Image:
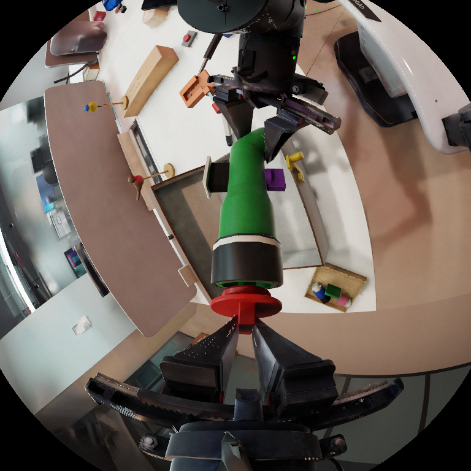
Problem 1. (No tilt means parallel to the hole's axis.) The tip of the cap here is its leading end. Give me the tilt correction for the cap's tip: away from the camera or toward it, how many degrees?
Toward the camera, 16°
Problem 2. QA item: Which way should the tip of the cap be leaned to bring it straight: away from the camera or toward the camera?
The tip should be leaned 16° toward the camera.
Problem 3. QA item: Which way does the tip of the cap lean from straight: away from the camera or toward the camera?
The tip leans 16° away from the camera.
